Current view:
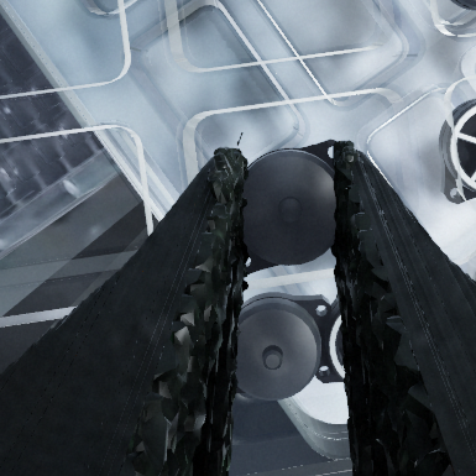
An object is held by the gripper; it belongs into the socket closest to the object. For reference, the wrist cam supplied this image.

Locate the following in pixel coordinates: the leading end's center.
[289, 204]

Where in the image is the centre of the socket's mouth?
[301, 170]

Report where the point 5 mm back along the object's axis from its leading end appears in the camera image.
[289, 207]

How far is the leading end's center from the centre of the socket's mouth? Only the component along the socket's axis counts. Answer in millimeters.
Can't tell exactly from nearly end-on: roughly 0 to 9 mm. A side view would help.

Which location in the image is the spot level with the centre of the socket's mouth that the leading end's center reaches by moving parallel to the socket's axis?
[288, 197]

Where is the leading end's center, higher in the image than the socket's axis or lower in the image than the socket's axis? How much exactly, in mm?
lower, 5 mm

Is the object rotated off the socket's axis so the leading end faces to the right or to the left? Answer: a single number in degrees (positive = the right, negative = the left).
0.2

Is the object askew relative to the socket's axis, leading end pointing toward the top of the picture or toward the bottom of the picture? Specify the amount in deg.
down, 4.7 degrees

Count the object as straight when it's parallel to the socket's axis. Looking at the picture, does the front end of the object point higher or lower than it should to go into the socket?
lower
